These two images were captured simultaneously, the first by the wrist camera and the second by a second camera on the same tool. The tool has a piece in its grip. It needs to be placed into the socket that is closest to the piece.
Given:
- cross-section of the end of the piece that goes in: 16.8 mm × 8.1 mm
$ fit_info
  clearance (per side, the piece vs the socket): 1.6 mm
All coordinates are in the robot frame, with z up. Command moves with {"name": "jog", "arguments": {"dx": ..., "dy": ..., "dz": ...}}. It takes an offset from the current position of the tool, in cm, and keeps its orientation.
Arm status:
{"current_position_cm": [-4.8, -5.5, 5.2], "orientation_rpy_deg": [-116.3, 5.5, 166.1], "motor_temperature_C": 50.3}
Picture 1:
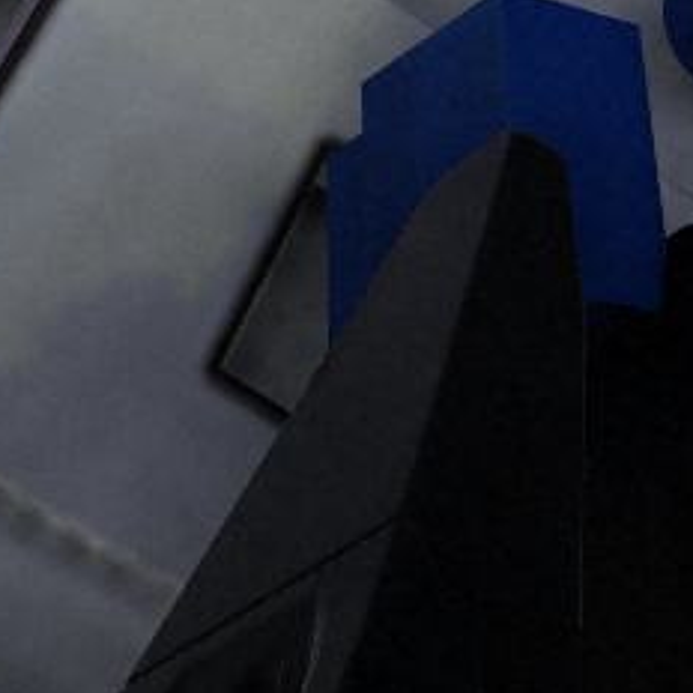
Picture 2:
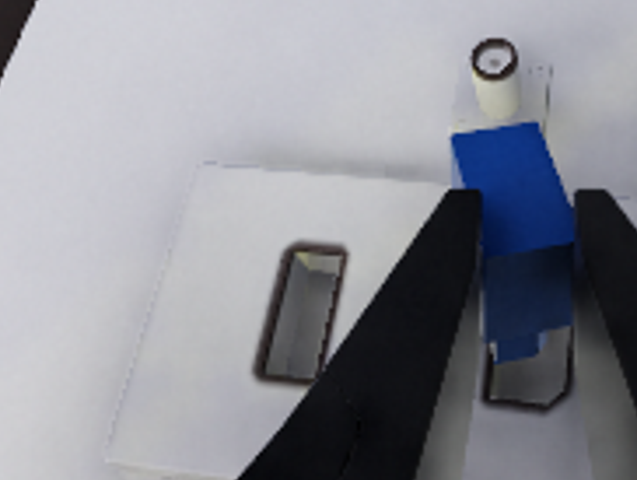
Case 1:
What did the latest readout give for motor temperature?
50.3 C
